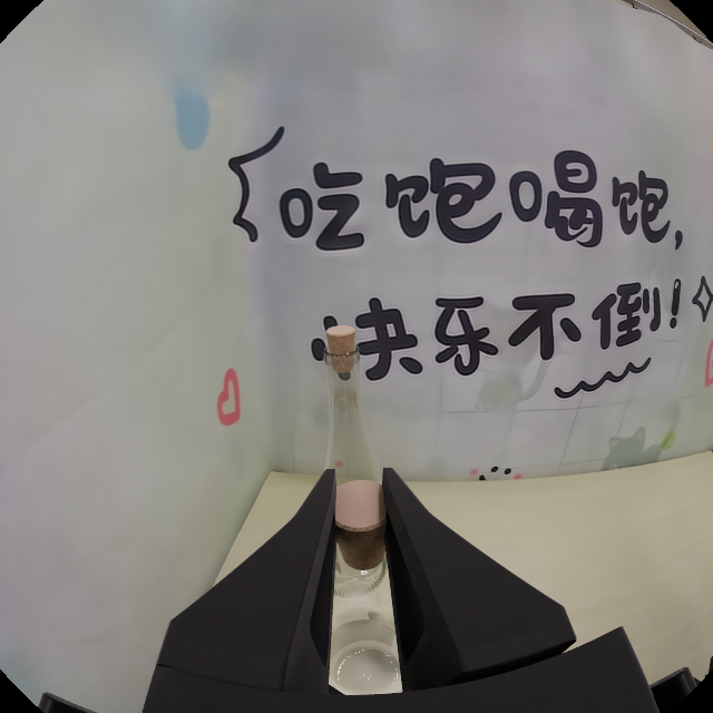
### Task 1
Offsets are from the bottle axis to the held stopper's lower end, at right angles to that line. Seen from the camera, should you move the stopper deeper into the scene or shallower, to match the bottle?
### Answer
Deeper

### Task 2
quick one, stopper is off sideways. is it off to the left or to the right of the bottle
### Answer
to the right

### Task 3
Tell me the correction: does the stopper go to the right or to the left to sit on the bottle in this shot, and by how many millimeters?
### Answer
To the left, 6.3 millimeters
